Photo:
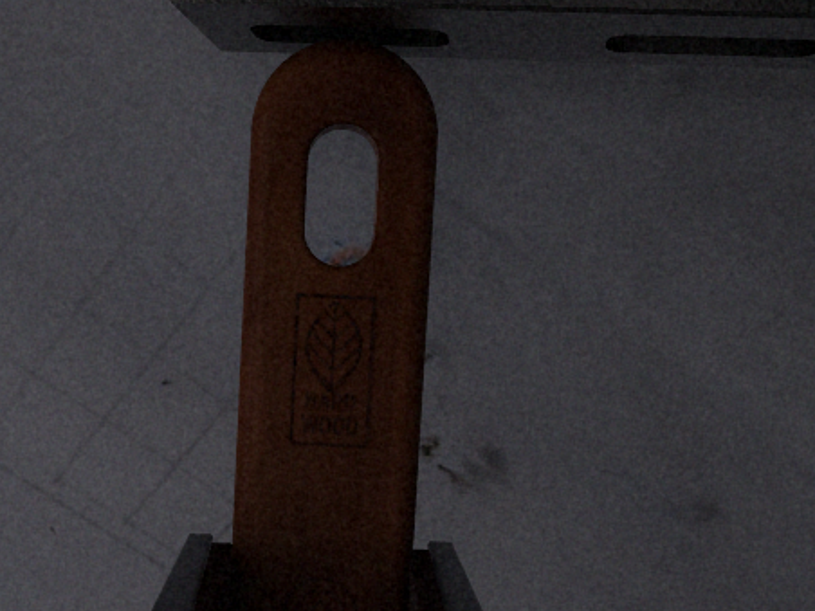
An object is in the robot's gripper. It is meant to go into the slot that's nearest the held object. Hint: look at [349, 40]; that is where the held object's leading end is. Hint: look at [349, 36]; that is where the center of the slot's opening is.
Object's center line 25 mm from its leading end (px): [339, 229]
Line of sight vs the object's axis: 79°
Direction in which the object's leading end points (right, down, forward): [0.05, -0.99, -0.11]
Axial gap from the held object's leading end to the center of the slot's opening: 0.2 mm
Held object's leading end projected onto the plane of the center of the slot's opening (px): [349, 39]
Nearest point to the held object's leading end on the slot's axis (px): [349, 37]
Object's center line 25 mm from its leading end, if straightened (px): [337, 228]

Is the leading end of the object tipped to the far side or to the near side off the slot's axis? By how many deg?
Near side, 2°

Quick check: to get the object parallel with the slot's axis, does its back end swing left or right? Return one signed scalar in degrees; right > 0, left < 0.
-1

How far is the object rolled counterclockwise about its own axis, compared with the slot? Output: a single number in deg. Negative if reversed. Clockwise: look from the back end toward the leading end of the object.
-10

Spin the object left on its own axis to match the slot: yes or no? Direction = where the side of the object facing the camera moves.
Yes
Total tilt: 2°
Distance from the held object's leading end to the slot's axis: 1.7 mm
